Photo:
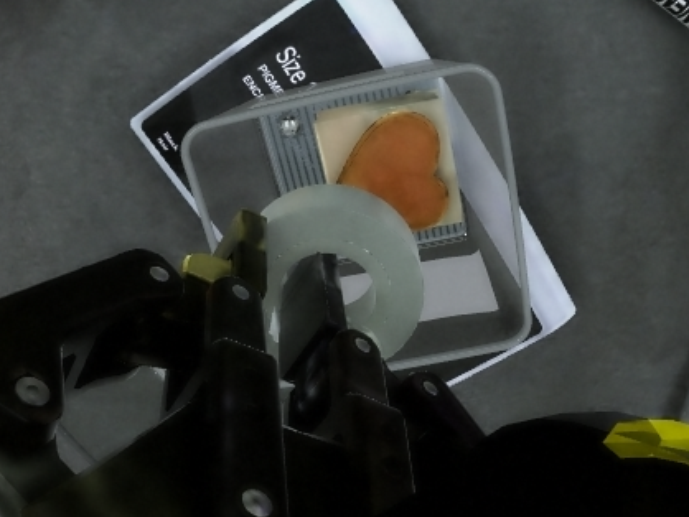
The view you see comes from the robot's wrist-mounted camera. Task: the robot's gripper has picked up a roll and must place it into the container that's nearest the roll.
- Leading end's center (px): (330,267)
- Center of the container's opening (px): (366,244)
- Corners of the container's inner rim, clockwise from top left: (179,135), (490,66), (528,341), (261,386)
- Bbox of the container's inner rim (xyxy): [179, 66, 528, 386]
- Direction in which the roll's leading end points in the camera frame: [0.10, -0.37, 0.92]
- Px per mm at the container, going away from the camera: 2.9
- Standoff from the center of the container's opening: 0.0116 m
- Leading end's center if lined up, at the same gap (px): (366,261)
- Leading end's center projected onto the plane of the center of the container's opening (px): (331,251)
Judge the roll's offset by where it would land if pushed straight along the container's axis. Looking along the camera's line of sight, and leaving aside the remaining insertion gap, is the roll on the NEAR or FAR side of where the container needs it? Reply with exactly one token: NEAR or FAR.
FAR
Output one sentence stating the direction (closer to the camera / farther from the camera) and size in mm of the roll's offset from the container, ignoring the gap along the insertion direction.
The roll is 2.8 mm farther from the camera.
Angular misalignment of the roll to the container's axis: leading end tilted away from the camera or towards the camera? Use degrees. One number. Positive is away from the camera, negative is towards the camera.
1
